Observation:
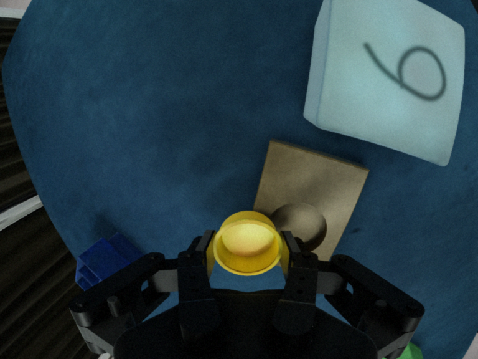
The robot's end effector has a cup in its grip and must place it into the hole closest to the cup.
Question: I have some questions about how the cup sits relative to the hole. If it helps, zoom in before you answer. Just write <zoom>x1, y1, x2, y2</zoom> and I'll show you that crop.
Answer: <zoom>110, 79, 390, 359</zoom>
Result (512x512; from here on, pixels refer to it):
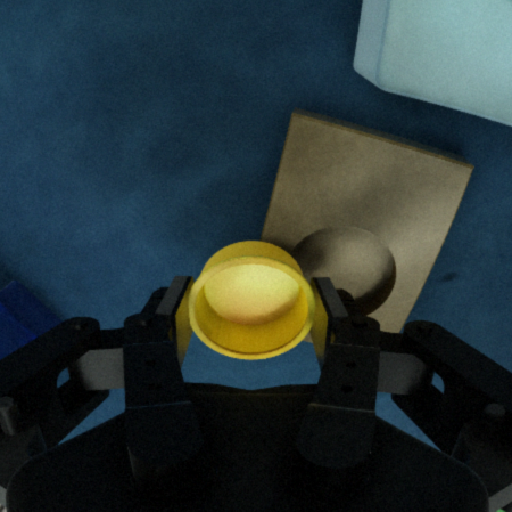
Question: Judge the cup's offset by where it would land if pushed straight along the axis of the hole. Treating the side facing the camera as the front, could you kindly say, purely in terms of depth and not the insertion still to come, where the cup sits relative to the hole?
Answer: Behind it
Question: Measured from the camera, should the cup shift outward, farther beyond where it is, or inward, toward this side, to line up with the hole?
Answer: Inward
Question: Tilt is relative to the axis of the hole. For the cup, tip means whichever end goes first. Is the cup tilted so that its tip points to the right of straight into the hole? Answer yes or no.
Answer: no
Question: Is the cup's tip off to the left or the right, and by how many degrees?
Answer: The left, 10°
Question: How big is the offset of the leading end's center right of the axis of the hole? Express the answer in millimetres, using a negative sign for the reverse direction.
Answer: -35.0
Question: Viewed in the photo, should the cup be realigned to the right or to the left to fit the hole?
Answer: Right
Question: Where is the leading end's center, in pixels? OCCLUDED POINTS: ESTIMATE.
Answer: [251, 285]
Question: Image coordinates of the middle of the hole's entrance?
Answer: [340, 277]
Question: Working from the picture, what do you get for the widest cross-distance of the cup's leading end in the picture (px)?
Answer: 103 px
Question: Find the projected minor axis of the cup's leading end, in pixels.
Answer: 86 px
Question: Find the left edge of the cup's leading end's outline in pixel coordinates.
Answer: [200, 281]
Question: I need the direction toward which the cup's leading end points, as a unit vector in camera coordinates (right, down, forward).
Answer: [0.04, -0.32, 0.95]
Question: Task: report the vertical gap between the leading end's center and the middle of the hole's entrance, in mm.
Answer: 8.6 mm
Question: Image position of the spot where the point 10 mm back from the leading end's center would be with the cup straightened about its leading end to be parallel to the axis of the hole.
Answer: [246, 299]
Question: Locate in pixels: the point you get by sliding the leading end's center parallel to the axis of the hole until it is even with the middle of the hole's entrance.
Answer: [255, 274]
